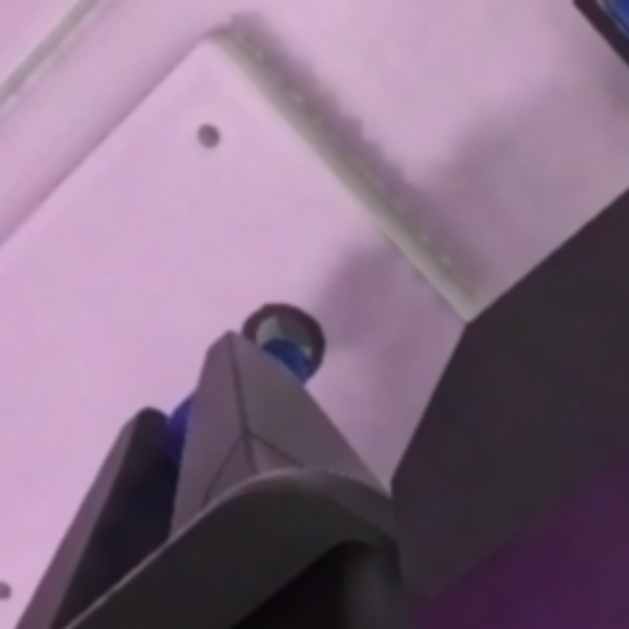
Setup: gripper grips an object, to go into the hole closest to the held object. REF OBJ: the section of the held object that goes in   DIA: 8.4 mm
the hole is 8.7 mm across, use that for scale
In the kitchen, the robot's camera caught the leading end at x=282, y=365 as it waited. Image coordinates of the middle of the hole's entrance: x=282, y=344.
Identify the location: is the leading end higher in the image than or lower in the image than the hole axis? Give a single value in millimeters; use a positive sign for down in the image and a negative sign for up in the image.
-0.4
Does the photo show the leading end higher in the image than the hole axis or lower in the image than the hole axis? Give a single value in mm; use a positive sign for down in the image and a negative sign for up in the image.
-0.4
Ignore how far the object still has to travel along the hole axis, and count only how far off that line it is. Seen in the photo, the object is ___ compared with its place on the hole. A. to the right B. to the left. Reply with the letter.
A
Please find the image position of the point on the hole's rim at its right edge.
x=311, y=346
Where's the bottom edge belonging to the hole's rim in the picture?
x=283, y=372
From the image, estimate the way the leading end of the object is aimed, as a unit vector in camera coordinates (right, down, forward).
[0.21, -0.27, 0.94]
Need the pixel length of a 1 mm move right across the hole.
6.6
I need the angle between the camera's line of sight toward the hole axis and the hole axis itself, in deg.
29°
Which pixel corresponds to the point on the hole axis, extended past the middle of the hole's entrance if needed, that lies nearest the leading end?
x=262, y=366
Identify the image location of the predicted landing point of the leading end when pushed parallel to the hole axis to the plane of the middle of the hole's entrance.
x=301, y=343
